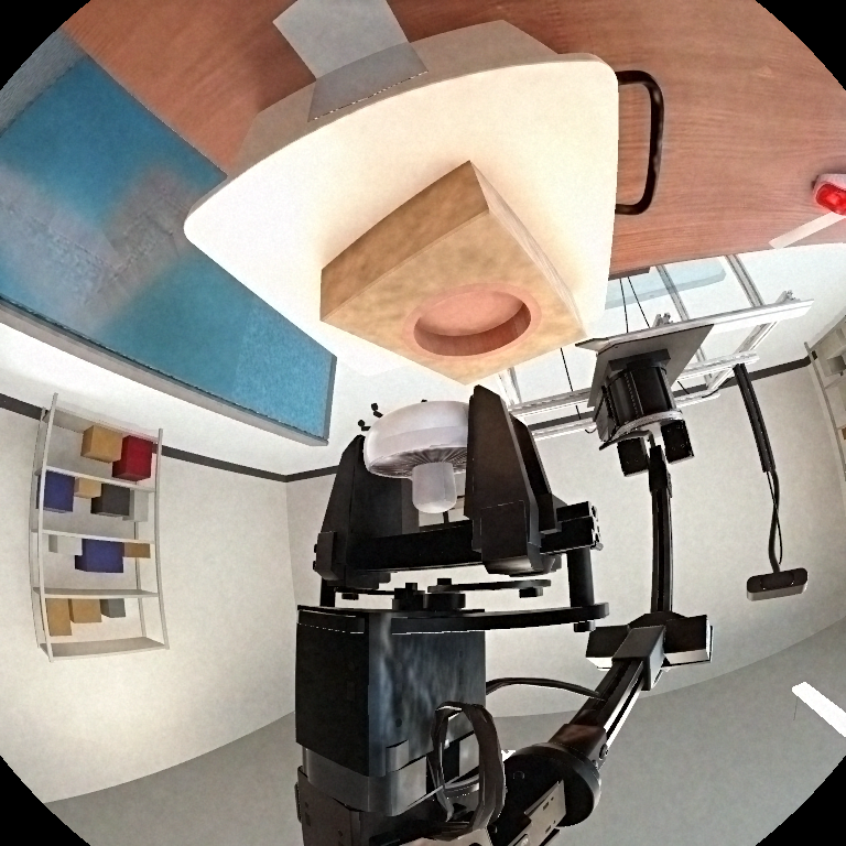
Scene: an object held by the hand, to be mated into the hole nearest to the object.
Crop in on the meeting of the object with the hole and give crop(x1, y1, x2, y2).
crop(190, 190, 600, 600)
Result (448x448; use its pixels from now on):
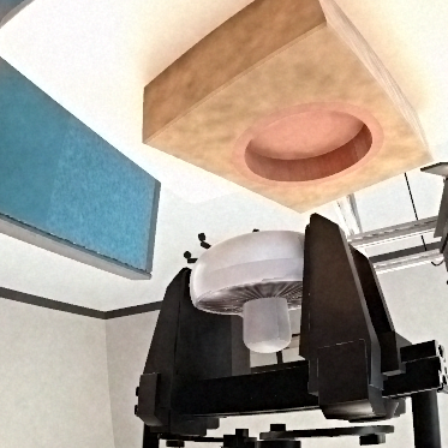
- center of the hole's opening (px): [309, 150]
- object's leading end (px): [261, 248]
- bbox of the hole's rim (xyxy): [244, 110, 372, 181]
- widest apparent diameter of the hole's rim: 129 px
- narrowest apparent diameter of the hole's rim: 68 px
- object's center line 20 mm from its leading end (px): [269, 309]
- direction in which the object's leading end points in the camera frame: [-0.11, -0.94, 0.33]

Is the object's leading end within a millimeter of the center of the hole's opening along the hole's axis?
no
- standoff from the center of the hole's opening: 36 mm

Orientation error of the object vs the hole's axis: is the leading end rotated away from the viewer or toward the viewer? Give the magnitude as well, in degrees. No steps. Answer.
1.2 degrees away

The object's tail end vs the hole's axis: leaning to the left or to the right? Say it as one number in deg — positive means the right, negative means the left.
-0.5

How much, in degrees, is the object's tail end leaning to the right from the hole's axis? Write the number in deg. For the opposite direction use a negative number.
-0.5

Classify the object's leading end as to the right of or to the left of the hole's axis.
left

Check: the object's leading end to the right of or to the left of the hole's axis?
left

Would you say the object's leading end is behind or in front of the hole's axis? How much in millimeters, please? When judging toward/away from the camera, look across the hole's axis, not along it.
6 mm in front
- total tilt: 1.3 degrees
